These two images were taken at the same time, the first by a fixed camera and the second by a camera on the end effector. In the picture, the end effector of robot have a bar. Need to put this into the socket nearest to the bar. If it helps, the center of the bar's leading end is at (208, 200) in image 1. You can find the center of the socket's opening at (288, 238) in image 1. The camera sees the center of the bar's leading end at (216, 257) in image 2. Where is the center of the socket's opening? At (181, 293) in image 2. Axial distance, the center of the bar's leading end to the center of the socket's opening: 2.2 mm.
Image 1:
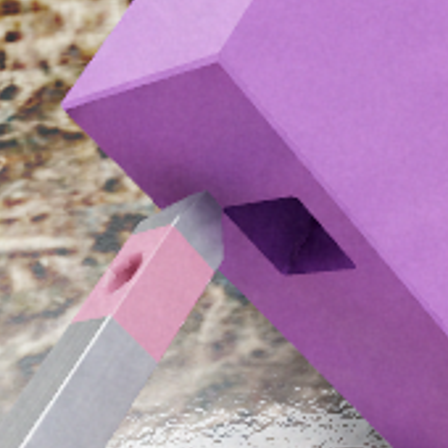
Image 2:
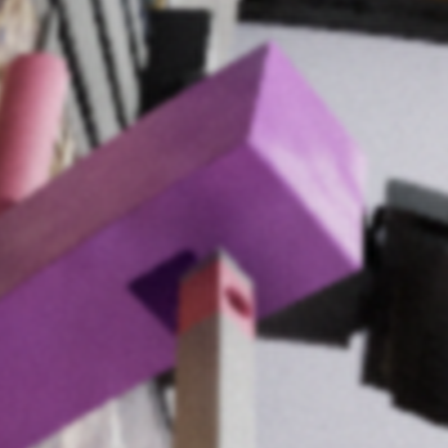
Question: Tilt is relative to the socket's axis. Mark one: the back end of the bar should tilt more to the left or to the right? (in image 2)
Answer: left
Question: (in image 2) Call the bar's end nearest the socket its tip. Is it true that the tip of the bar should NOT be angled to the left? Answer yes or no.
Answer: yes
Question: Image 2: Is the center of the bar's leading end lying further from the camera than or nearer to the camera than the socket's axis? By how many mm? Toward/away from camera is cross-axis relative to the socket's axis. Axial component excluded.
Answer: nearer, 8.9 mm
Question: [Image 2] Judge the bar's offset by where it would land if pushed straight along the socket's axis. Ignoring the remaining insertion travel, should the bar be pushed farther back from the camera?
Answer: Yes.
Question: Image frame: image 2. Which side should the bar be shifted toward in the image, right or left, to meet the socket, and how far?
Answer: Left, 3.7 mm
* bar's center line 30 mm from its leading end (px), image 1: (59, 425)
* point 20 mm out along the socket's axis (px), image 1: (206, 389)
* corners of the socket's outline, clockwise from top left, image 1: (220, 207), (295, 195), (358, 268), (283, 275)
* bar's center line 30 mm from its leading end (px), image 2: (214, 387)
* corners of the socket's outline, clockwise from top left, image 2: (123, 285), (187, 247), (239, 302), (175, 337)
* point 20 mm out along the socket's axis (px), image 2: (162, 375)
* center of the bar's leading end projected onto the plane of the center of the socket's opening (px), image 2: (218, 249)
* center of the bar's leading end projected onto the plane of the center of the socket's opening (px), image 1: (217, 184)
